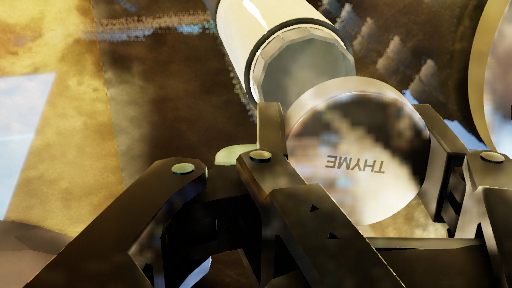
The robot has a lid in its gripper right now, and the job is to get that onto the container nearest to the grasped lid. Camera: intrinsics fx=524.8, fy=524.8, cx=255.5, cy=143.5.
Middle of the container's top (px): (307, 84)
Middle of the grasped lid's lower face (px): (347, 144)
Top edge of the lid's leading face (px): (352, 75)
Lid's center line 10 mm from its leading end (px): (354, 159)
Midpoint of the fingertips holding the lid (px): (339, 129)
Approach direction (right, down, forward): [-0.20, -0.48, 0.85]
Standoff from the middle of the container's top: 38.4 mm
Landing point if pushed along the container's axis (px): (310, 94)

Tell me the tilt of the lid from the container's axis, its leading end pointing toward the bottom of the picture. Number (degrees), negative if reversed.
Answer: 4

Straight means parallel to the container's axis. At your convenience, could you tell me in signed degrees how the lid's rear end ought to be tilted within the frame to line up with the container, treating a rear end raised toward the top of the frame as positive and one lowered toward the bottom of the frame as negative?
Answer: -4°

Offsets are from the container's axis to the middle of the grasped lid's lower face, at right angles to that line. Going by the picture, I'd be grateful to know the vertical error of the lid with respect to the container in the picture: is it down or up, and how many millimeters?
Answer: Down, 3.8 mm

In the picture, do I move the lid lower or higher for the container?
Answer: Move it higher in the picture.

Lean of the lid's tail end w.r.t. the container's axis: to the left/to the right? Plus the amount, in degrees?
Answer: 10° left

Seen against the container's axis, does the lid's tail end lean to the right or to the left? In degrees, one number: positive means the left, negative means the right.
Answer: 10
